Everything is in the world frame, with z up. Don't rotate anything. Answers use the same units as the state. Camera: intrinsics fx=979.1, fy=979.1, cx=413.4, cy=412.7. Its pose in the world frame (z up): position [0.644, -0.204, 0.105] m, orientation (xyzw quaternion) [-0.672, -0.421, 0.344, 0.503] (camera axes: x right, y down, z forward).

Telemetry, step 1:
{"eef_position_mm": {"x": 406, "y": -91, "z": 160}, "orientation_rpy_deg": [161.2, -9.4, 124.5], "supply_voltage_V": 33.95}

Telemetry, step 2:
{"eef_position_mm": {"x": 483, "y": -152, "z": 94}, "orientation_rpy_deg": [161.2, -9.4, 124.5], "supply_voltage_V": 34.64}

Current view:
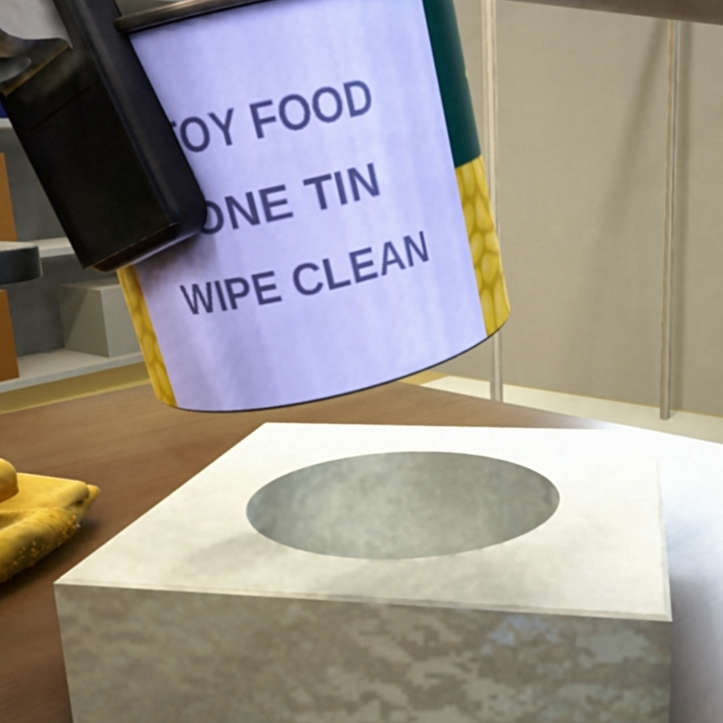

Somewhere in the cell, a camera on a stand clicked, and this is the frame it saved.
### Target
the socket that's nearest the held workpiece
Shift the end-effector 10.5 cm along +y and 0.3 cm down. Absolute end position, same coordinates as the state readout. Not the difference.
{"x": 483, "y": -47, "z": 91}

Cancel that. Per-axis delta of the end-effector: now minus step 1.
{"x": 77, "y": -61, "z": -66}
